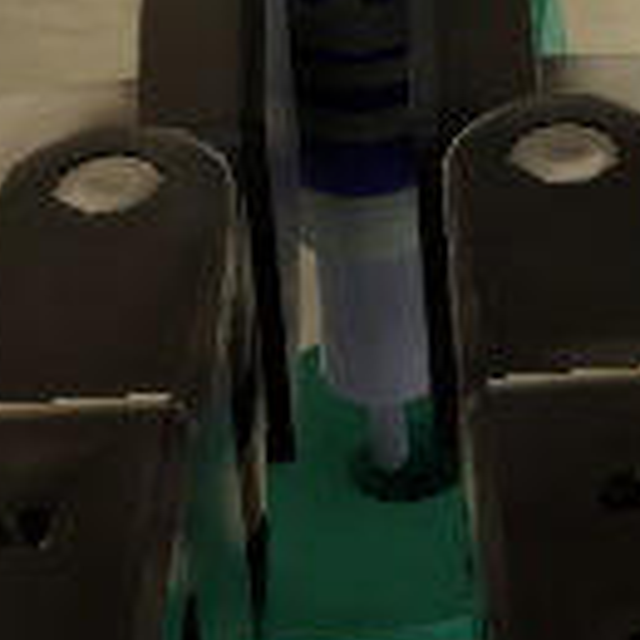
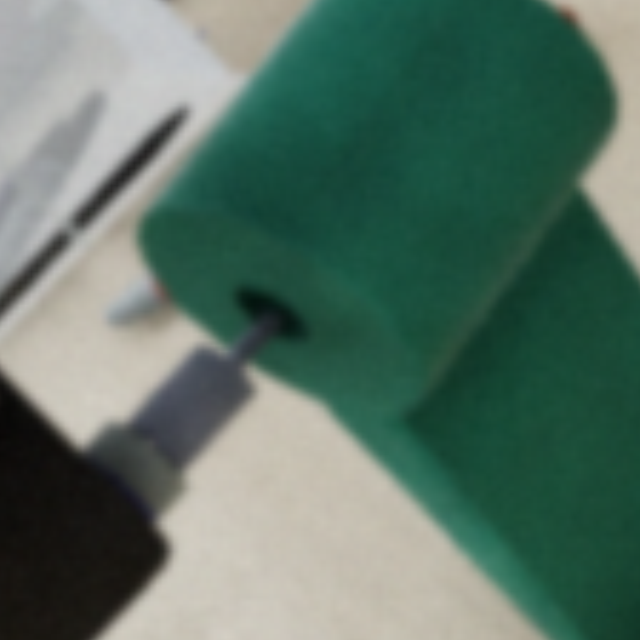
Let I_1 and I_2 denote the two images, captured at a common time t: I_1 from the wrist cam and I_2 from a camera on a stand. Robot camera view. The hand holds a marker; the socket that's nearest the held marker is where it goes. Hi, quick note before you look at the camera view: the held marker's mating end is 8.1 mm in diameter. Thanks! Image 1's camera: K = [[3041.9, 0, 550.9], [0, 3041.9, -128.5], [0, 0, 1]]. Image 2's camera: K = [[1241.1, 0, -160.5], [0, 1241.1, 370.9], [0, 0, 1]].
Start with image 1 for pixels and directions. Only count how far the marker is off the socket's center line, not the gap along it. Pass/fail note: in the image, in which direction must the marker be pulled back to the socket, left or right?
Right
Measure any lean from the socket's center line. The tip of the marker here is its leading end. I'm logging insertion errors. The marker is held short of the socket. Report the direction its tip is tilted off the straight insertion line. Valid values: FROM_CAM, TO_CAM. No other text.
FROM_CAM
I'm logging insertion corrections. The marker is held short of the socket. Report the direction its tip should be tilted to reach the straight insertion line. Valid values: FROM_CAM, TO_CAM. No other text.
TO_CAM
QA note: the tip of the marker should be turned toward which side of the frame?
Right
